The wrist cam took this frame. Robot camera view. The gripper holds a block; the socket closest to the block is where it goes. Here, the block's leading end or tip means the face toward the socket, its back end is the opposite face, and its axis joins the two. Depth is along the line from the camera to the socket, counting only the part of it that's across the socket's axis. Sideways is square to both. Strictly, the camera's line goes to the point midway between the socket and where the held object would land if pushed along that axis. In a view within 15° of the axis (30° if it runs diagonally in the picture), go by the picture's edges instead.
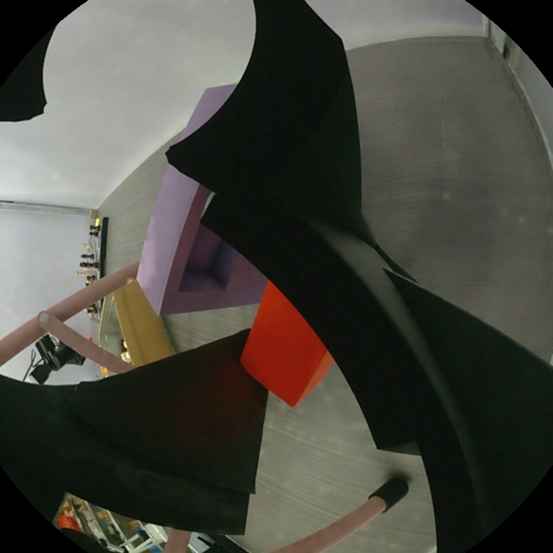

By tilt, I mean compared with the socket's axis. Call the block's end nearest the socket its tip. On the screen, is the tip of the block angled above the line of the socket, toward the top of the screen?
No

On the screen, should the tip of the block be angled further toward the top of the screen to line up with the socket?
Yes

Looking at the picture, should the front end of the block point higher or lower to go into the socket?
higher

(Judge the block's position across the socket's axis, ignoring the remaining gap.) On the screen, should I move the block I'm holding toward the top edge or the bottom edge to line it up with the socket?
top

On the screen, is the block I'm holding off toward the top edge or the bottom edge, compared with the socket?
bottom

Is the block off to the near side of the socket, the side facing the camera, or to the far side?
far

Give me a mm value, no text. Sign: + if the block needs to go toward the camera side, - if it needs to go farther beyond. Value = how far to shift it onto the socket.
12.9
